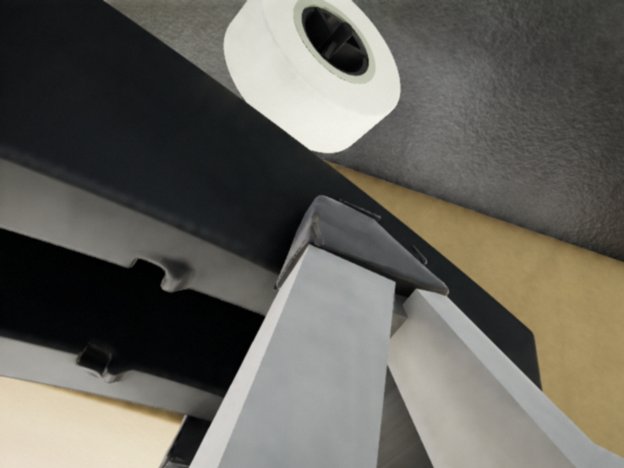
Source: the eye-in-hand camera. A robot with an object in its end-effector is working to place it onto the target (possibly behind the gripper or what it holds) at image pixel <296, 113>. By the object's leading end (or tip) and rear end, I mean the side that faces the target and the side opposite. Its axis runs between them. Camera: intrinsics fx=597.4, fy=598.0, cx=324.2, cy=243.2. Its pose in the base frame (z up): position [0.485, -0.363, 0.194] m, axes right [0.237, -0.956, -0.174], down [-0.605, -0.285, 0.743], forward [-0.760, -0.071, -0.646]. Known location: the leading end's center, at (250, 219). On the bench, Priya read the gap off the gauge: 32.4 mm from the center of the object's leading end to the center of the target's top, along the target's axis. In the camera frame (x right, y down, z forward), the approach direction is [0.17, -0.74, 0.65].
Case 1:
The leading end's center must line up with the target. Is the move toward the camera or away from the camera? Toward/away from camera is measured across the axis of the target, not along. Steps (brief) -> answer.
Leading end at (250, 219), target at (296, 113)
Gap along the axis ≈ 32.4 mm
Pushed straight on, it lands at (280, 133)
Its miss has a component of 24.3 px away from the camera
Scale that way ≈ 2.91 px/mm
Offset = 24.3 / 2.91 = 8.4 mm
Answer: toward
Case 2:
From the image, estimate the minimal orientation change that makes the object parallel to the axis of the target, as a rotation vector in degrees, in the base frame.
[2, -13, 0]
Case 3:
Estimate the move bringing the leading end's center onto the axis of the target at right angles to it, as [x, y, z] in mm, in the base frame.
[8.2, -2.8, 0.0]
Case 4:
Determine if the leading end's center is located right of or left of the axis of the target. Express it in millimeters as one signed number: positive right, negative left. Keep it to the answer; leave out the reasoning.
-2.3
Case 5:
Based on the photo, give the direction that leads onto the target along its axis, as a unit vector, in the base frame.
[0.00, 0.00, -1.00]
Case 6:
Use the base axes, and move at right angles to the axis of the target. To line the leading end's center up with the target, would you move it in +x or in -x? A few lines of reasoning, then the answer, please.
Move right ≈ 2.3 mm, along [-0.07, -1.00, 0.00]
Move away from the camera ≈ -8.4 mm, along [-1.00, 0.07, 0.00]
x: 2.3 × -0.07 + -8.4 × -1.0 = 8.2 mm
Answer: +x
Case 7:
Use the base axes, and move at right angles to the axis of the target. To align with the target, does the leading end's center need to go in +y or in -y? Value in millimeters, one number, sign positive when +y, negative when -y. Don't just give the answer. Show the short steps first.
Move right ≈ 2.3 mm, along [-0.07, -1.00, 0.00]
Move away from the camera ≈ -8.4 mm, along [-1.00, 0.07, 0.00]
y: 2.3 × -1.0 + -8.4 × 0.07 = -2.9 mm
Answer: -2.9
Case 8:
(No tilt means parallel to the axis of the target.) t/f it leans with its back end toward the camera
true
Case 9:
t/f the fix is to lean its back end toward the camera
false
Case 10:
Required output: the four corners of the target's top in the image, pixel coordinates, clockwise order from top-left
(296, 74), (340, 108), (297, 148), (255, 118)
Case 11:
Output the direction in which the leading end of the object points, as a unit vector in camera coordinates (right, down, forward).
[0.15, -0.58, 0.80]
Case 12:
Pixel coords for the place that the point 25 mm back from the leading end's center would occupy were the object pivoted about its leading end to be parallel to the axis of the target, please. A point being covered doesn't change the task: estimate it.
(220, 304)
